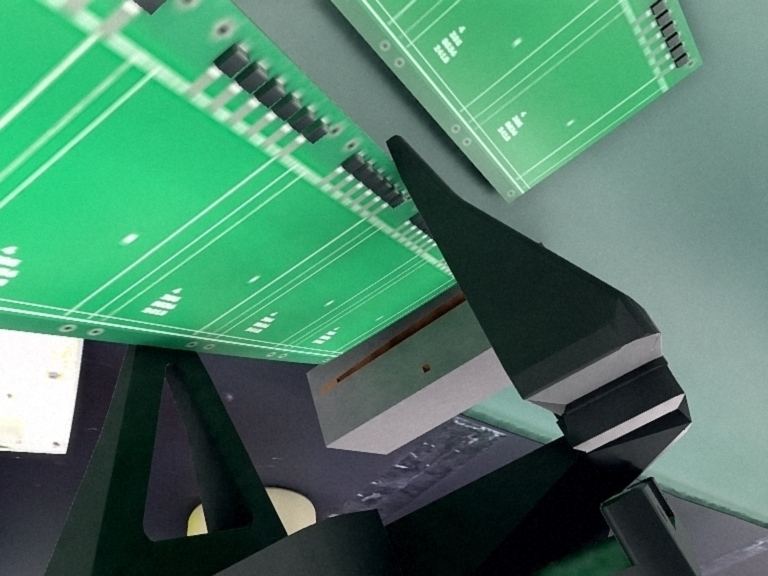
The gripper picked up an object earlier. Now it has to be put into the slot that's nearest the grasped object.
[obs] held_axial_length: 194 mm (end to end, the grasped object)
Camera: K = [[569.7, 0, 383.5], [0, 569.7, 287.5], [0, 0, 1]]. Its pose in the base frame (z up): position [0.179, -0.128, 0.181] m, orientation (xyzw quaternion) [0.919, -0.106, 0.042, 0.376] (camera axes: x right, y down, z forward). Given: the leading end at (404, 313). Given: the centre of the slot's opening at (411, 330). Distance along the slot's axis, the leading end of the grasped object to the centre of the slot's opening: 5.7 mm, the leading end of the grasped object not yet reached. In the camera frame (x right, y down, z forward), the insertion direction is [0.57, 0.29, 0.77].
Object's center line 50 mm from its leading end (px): (346, 292)
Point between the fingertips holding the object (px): (271, 239)
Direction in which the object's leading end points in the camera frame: [0.40, 0.18, 0.90]
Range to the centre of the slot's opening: 22.7 cm
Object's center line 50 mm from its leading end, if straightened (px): (320, 274)
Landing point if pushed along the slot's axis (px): (411, 317)

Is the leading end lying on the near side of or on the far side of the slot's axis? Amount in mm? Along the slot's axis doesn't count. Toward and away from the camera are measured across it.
Far side, 2.4 mm

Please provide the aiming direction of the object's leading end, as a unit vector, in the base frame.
[0.34, -0.82, -0.46]

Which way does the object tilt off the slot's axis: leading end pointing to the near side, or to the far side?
Far side

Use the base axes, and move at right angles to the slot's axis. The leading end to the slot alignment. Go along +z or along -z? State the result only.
+z

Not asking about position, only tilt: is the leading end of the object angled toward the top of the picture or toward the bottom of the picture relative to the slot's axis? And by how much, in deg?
Up, 2.2°

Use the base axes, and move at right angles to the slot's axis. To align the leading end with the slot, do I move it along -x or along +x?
-x

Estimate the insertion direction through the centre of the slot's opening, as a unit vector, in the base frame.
[0.49, -0.84, -0.26]
